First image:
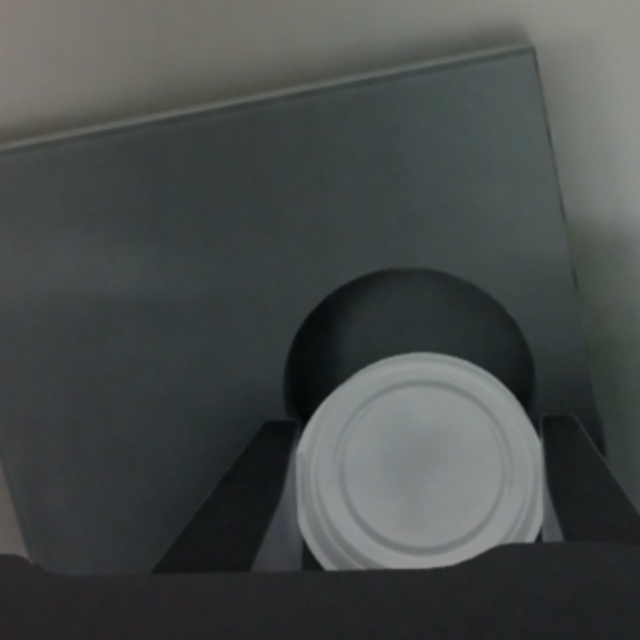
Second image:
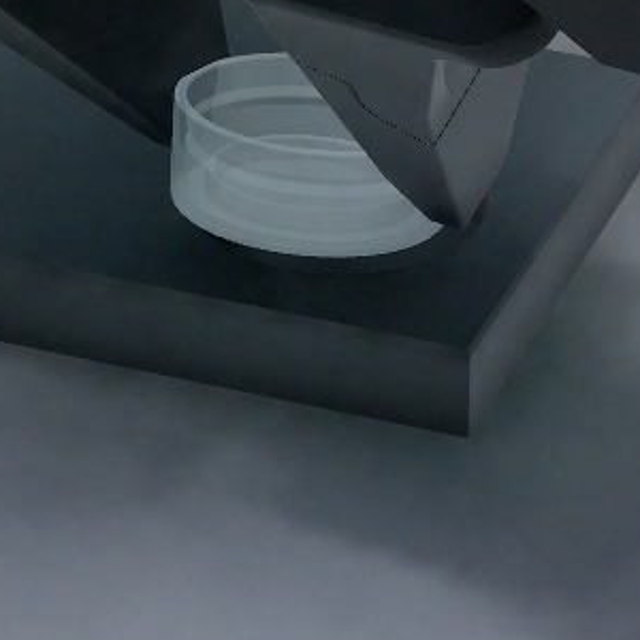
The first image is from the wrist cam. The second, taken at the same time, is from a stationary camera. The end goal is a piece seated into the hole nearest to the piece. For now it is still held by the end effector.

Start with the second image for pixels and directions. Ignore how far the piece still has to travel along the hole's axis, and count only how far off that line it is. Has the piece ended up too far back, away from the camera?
No
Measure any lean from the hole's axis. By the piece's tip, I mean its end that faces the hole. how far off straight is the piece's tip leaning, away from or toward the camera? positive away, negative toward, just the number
-9°
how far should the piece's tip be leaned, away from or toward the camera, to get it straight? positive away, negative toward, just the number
+9°
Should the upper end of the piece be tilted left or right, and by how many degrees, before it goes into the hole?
Left, 4 degrees
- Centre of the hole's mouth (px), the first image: (410, 390)
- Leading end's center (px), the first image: (423, 467)
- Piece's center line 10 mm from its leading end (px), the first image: (420, 483)
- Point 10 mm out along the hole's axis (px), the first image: (407, 416)
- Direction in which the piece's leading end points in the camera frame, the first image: [0.00, -0.07, 1.00]
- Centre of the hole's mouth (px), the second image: (338, 195)
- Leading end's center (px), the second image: (308, 206)
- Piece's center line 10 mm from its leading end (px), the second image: (316, 118)
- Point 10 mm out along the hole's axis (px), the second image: (339, 114)
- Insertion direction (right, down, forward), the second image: [0.01, 0.85, 0.52]
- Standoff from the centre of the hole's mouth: 3.7 mm
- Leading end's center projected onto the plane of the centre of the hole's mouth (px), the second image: (308, 236)
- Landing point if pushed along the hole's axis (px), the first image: (424, 456)
